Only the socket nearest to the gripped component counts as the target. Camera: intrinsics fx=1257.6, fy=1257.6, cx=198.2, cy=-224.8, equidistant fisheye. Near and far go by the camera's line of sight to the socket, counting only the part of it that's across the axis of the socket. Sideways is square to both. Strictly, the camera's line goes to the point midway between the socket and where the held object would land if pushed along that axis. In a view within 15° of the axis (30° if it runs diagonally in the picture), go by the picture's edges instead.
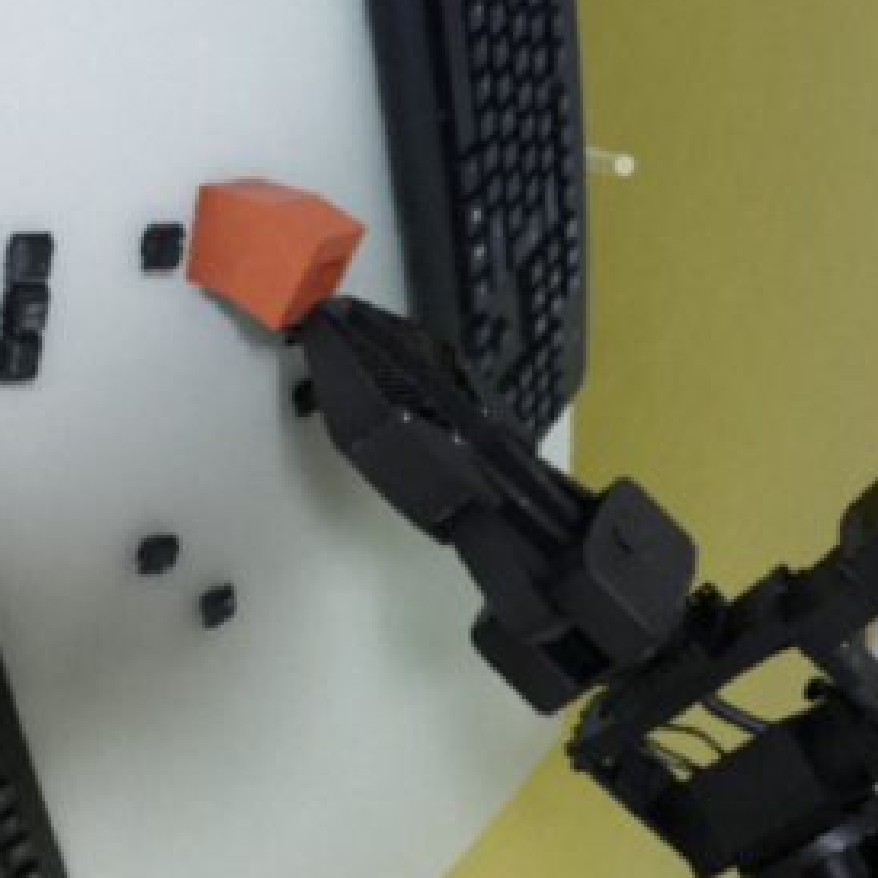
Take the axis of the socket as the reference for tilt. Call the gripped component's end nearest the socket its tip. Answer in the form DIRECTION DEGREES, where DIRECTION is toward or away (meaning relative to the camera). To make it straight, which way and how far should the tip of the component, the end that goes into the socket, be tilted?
away 8

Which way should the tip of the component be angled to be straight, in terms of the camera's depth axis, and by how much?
Away from the camera, 8°

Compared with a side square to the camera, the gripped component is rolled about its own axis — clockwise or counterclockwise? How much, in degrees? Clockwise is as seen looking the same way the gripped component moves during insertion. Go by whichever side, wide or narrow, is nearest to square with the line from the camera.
Can't tell exactly from this view: somewhere between 3 degrees counterclockwise and 35 degrees counterclockwise. I'd look again from closer, or from another side.

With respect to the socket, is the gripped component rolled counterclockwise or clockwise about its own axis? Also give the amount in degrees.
Hard to tell from this view: somewhere between 17 degrees clockwise and 14 degrees counterclockwise. I'd look again from closer, or from another side.

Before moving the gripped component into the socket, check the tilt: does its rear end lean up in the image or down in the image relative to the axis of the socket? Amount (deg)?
up, 3 degrees

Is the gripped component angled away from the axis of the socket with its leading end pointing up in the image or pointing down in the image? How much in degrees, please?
down, 3 degrees

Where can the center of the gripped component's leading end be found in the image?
(315,309)

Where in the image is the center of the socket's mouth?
(321,282)

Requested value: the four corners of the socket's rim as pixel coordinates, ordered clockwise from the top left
(317,264), (345,256), (324,299), (296,308)

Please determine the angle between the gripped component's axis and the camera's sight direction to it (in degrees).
77 degrees

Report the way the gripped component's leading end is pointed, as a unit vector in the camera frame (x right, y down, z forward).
[-0.79, -0.37, 0.50]

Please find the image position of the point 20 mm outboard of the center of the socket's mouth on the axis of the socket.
(362,310)

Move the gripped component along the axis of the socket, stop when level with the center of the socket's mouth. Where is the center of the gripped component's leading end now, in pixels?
(309,304)
